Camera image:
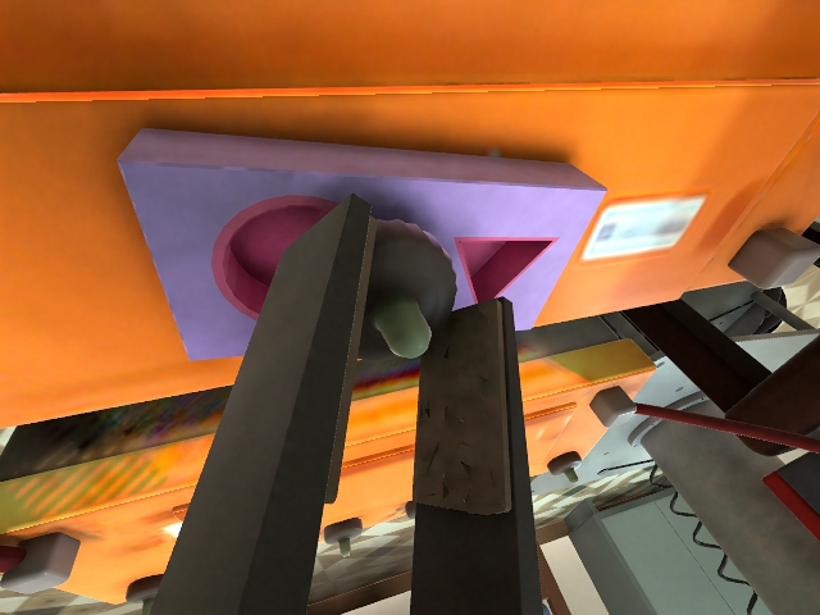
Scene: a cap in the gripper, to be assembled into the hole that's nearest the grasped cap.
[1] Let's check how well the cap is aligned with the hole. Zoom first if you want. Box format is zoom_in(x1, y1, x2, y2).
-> zoom_in(170, 0, 670, 500)
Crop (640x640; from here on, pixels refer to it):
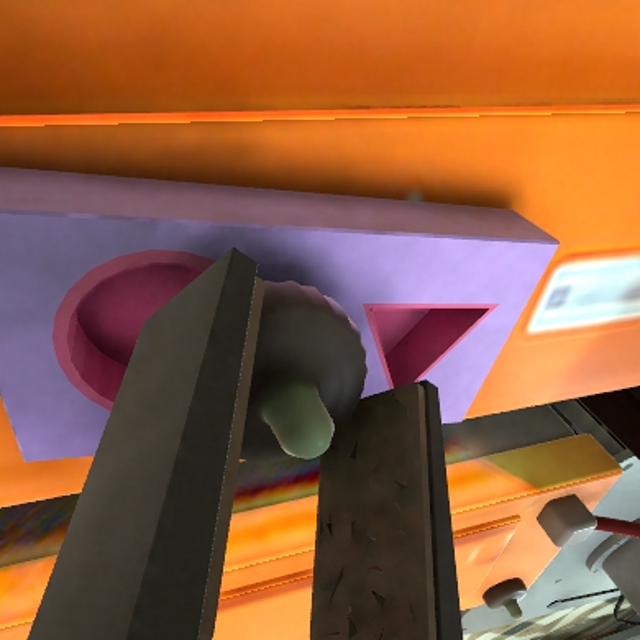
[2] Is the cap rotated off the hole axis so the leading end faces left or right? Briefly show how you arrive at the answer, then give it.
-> Leading end at (269,365)
20 mm back along its center line: (303,427)
If it were straight, that would be at (294,440)
The difference has a component of 10.5 px right
At about 5.99 px/mm, that's 10.5 / 5.99 = 1.8 mm
Its tail end leans asin(1.8 / 20) = 5° that way, so its leading end points left
Final answer: Left
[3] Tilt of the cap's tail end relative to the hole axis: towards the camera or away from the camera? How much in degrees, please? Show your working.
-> Leading end at (269,365)
20 mm back along its center line: (303,427)
If it were straight, that would be at (294,440)
The difference has a component of 9.5 px towards the camera
At about 3.95 px/mm, that's 9.5 / 3.95 = 2.4 mm
Its tail end leans asin(2.4 / 20) = 7° that way, so its leading end points away from the camera
Final answer: Towards, 7 deg
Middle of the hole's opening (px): (170,347)
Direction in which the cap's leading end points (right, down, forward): [-0.35, -0.55, 0.76]
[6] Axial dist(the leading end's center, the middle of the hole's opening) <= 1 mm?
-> No
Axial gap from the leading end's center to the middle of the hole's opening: 11.4 mm
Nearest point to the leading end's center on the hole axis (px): (174,383)
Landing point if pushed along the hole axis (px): (257,332)
